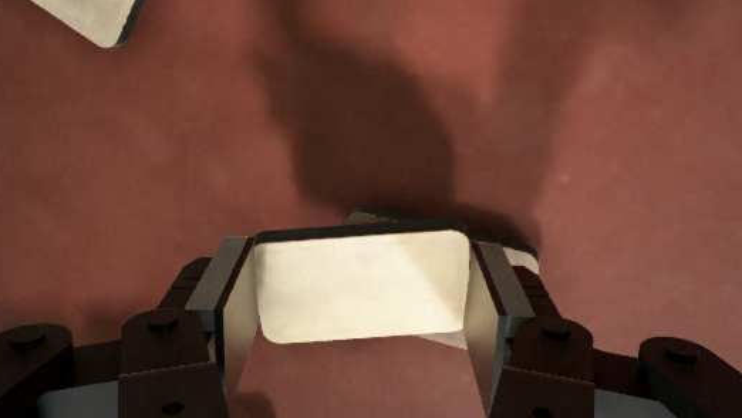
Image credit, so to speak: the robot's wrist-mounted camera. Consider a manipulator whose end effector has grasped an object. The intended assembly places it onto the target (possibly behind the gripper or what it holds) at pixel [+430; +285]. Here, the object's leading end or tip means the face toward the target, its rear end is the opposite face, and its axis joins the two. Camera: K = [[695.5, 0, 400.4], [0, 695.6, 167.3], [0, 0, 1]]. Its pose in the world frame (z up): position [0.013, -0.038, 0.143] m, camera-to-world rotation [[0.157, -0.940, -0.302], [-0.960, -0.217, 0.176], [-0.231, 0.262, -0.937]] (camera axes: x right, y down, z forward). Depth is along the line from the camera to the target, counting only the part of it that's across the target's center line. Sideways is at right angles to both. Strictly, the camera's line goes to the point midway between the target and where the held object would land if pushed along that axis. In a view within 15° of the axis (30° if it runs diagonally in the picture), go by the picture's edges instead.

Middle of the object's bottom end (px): [362, 275]
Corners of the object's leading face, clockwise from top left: [246, 231], [466, 215], [468, 316], [268, 330]
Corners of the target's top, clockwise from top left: [343, 207], [543, 255], [517, 364], [328, 313]
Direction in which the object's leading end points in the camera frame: [-0.03, -0.50, 0.87]
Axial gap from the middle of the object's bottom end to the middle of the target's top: 11 mm
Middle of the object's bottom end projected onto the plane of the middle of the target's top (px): [376, 256]
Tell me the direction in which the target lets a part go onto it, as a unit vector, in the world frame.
[0.00, 0.00, -1.00]
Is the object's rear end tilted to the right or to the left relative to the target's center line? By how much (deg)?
20° right
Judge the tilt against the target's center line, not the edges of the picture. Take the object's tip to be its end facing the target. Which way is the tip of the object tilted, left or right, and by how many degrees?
Left, 20 degrees
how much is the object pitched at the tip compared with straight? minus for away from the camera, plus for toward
+6°
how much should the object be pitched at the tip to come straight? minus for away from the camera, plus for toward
-6°
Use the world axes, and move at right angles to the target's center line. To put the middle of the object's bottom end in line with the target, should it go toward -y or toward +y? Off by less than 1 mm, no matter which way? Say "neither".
-y
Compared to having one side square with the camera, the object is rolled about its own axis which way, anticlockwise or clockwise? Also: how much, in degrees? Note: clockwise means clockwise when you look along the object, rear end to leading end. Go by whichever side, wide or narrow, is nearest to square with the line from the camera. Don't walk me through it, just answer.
7° anticlockwise
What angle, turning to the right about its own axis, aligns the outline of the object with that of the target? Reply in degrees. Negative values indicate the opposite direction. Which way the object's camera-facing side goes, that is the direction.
12
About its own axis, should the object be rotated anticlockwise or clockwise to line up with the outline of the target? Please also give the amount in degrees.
12° clockwise
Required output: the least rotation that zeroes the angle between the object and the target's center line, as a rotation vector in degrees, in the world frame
[-17, 12, 0]
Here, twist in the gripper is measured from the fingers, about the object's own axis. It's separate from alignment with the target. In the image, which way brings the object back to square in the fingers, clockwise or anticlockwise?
clockwise
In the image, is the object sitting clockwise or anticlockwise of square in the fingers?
anticlockwise
